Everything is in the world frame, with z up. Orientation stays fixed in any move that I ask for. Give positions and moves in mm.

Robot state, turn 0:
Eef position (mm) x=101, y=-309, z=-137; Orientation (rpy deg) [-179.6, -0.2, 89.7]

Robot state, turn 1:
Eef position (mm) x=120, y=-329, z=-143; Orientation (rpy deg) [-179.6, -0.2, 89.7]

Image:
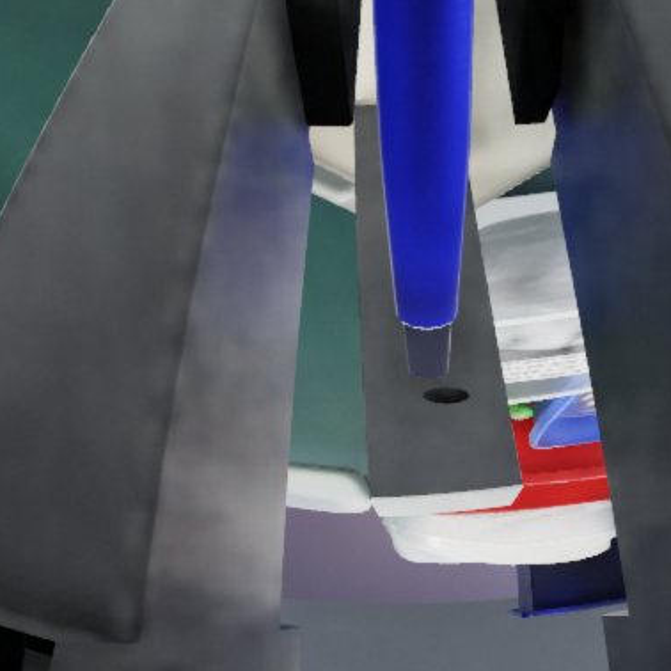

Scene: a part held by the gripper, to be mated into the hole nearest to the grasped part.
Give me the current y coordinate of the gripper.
-329 mm
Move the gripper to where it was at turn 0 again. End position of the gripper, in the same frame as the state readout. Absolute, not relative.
x=101, y=-309, z=-137
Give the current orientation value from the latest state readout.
[-179.6, -0.2, 89.7]
